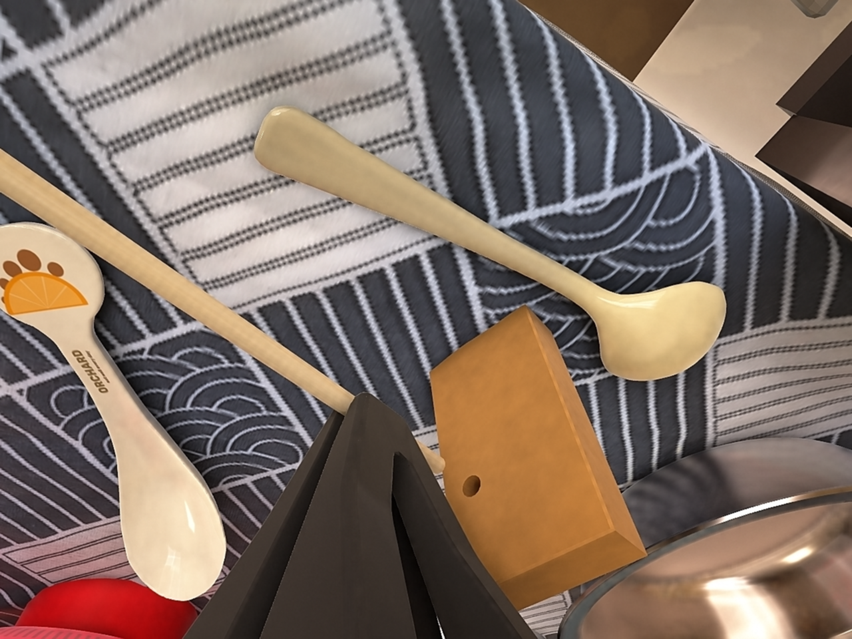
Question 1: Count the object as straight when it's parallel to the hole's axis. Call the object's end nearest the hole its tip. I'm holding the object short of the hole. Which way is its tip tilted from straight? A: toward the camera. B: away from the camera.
B

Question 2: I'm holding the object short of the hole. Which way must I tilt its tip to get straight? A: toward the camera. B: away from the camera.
A

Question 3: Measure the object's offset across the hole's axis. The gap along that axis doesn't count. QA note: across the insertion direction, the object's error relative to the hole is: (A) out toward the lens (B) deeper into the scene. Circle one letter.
A
